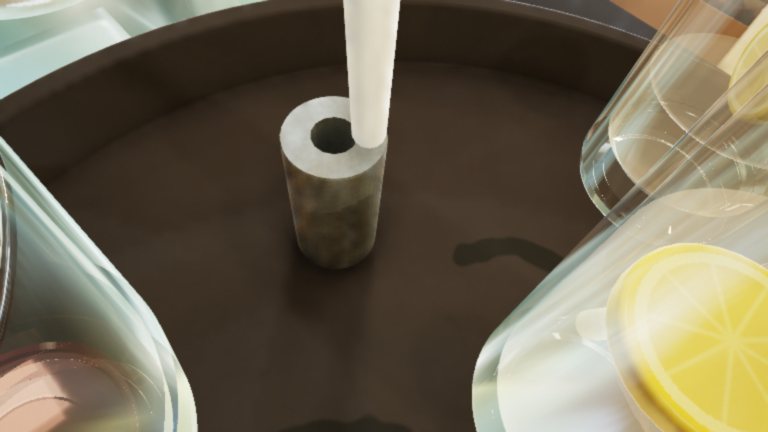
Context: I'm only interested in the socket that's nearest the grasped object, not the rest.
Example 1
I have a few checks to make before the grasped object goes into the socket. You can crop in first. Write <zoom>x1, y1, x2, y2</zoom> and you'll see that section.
<zoom>280, 10, 470, 200</zoom>
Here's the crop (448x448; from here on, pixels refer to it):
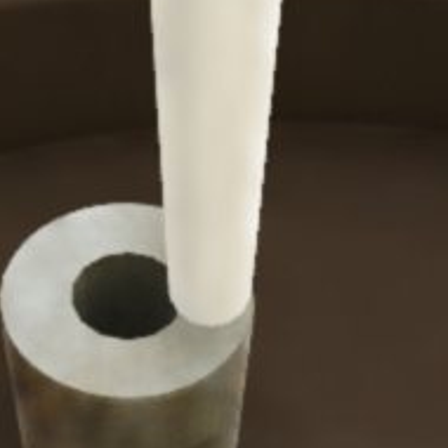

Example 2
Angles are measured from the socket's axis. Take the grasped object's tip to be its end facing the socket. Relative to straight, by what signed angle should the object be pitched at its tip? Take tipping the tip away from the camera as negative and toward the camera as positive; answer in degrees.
+15°

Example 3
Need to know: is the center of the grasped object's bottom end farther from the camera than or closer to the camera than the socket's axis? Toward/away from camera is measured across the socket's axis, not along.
Closer

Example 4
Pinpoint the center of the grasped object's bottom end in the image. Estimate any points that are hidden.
(209, 288)

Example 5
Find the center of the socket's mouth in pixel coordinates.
(127, 295)

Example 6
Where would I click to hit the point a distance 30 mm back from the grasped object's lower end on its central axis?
(213, 101)

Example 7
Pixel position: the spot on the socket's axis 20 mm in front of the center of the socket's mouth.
(123, 138)

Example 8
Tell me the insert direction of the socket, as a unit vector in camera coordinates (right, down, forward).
[-0.08, 0.51, 0.86]

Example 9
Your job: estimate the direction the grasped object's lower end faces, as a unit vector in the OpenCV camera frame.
[-0.04, 0.26, 0.96]

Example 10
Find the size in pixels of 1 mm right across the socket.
10.1

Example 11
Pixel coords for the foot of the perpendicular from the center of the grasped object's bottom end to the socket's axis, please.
(127, 273)

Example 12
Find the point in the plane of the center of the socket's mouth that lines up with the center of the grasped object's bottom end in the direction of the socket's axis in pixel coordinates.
(208, 309)

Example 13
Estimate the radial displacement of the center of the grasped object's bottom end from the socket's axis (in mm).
8.2 mm
